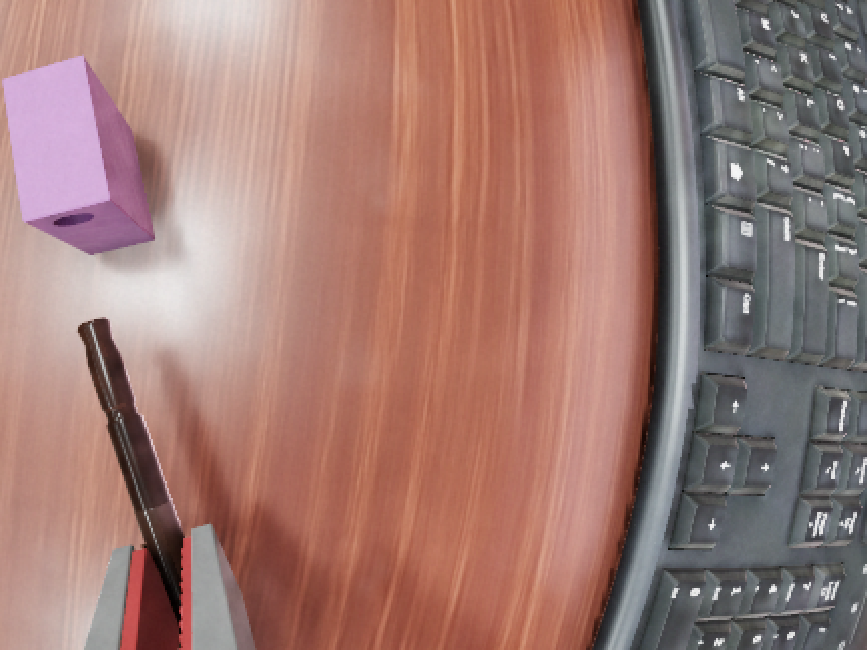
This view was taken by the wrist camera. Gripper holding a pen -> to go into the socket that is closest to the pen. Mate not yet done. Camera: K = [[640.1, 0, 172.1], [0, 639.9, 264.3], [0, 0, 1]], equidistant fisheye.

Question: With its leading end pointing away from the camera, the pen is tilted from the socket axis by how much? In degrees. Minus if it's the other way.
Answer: 4

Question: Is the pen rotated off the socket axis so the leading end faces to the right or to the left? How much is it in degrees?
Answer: left, 6 deg
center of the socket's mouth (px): [74, 219]
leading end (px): [92, 321]
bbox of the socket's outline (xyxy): [53, 213, 94, 225]
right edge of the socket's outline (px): [95, 215]
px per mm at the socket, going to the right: 4.2
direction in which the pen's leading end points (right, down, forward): [-0.31, -0.93, 0.19]
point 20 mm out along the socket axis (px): [89, 302]
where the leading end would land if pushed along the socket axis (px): [73, 219]
